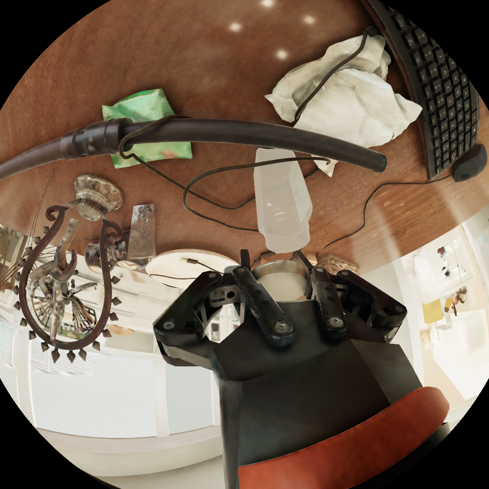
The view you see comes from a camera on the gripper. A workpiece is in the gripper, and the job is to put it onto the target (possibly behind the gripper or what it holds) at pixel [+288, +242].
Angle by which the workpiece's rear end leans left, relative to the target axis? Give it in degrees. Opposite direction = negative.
-2

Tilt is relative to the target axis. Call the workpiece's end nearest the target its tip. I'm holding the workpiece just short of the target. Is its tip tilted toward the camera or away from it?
Away from the camera.

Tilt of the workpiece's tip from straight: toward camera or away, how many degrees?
Away, 15°

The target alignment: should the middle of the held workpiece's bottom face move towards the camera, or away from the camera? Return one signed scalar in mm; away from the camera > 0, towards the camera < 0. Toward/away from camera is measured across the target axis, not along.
-2

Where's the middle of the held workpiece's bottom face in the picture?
(277, 279)

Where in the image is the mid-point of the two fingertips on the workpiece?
(269, 258)

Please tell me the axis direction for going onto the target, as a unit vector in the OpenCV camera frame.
[-0.05, -0.87, 0.50]

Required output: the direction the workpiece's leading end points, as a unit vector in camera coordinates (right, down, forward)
[-0.01, -0.70, 0.71]

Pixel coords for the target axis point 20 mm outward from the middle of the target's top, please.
(292, 265)

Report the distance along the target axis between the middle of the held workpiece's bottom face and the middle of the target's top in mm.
28 mm

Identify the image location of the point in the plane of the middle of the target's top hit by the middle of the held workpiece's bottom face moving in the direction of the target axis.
(272, 246)
